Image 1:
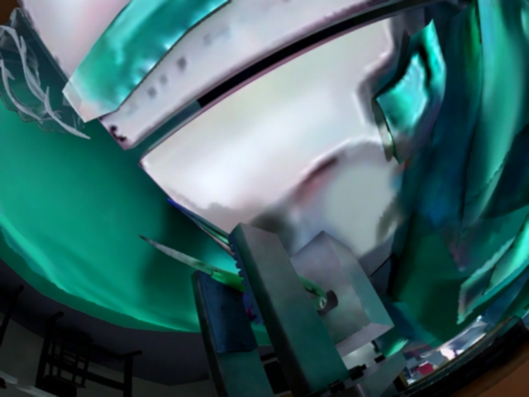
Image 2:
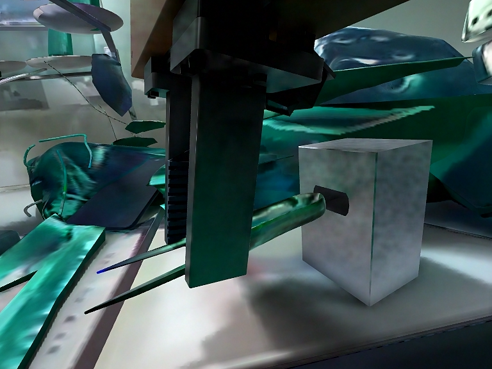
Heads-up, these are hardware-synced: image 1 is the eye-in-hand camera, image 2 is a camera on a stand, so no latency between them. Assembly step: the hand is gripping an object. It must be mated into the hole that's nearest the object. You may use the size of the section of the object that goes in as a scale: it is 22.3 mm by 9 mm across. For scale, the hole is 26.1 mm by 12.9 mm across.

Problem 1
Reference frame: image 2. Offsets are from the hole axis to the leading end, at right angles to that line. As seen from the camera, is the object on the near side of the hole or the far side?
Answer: far

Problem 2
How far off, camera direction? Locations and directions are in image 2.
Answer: 2.6 mm too far from the camera.

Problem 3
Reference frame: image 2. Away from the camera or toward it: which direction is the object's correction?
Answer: Toward the camera.

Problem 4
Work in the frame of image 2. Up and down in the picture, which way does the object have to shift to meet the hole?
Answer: Down

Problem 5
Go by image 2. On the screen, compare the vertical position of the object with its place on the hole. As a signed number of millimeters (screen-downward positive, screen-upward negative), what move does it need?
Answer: +1.0 mm

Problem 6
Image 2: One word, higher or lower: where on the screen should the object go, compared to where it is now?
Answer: lower

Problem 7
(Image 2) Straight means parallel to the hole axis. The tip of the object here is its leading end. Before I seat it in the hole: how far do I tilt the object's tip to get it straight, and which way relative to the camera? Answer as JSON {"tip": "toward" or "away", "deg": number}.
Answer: {"tip": "away", "deg": 3}

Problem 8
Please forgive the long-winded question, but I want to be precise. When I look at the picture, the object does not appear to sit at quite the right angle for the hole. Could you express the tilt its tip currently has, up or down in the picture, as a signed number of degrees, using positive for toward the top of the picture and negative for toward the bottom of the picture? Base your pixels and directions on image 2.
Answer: +4°

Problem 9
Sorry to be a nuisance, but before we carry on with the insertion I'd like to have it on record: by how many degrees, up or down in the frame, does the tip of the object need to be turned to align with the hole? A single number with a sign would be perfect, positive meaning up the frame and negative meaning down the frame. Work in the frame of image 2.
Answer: -4°
